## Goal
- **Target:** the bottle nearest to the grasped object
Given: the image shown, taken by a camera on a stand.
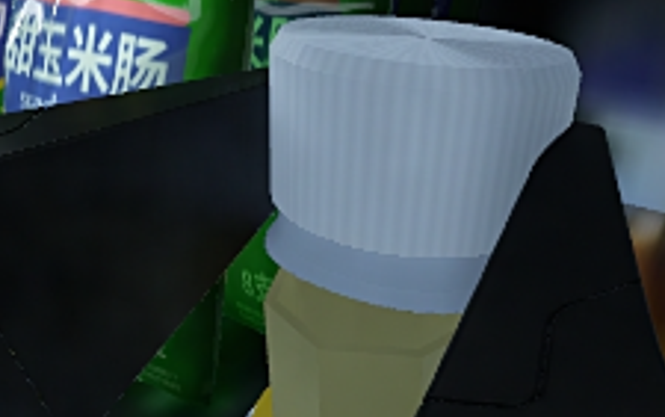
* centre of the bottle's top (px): (382, 283)
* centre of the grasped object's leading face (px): (408, 236)
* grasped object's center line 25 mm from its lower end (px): (426, 49)
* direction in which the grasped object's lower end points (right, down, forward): [-0.09, 0.91, 0.41]
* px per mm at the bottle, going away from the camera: 4.1
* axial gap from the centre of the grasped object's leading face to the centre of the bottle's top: 5 mm
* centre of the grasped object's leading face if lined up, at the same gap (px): (383, 251)
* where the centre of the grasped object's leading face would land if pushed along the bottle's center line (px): (407, 267)
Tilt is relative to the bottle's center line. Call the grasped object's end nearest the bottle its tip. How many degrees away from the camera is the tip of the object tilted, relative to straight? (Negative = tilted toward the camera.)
-3°
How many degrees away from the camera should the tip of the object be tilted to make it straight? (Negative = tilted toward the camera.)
3°
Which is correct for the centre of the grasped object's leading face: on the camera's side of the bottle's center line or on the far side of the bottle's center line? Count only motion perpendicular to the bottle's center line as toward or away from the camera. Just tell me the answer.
far side
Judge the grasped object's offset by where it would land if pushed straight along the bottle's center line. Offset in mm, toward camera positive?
-4 mm
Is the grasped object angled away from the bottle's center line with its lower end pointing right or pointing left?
left
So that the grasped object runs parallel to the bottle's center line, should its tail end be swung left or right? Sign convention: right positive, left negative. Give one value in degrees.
-3
